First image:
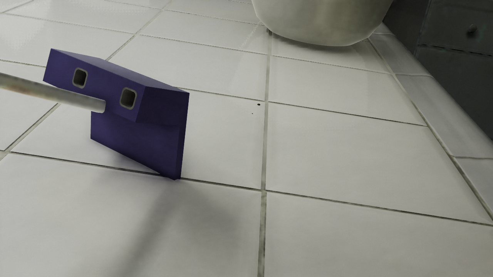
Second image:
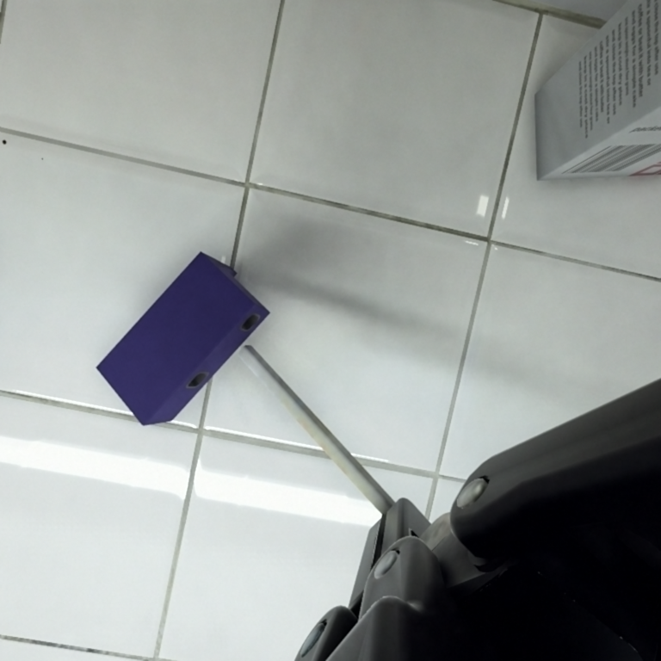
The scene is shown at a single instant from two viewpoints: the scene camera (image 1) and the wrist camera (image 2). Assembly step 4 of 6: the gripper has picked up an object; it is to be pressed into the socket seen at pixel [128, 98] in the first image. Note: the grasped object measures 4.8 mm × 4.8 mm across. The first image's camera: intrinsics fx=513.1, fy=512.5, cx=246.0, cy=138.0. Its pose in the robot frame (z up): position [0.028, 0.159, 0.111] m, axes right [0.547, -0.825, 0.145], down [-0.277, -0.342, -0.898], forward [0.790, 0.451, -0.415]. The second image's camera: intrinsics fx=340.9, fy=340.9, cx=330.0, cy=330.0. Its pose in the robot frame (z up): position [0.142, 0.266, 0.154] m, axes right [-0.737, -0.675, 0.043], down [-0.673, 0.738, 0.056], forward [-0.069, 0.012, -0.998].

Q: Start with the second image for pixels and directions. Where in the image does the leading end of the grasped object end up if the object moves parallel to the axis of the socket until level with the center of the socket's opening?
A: (239, 345)

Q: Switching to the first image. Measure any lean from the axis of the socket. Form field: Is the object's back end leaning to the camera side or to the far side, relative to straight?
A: The back end leans 2° to the camera side.

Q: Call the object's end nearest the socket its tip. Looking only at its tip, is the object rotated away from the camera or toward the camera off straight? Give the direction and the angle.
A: Away from the camera, 2°

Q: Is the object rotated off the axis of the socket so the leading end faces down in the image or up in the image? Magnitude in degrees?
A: Down, 7°

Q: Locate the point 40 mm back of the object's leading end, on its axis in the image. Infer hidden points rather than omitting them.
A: (7, 82)

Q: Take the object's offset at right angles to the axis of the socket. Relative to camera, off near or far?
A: Far

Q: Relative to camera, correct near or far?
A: Near

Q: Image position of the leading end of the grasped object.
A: (100, 106)

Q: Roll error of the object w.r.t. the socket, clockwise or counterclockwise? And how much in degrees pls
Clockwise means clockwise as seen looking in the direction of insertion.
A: Counterclockwise, 13°

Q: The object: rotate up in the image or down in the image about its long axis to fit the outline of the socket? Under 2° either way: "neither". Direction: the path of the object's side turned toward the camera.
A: Down

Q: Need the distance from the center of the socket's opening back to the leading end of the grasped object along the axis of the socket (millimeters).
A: 2.7 mm

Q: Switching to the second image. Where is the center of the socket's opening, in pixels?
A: (250, 322)

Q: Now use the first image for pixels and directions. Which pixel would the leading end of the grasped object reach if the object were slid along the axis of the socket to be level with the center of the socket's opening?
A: (105, 106)

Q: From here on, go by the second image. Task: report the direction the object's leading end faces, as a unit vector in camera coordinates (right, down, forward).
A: [-0.69, -0.64, 0.35]

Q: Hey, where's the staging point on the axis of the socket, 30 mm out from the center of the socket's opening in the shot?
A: (314, 386)

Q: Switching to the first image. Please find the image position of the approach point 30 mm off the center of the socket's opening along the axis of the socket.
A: (62, 90)

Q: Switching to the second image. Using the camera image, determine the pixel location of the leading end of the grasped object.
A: (244, 350)
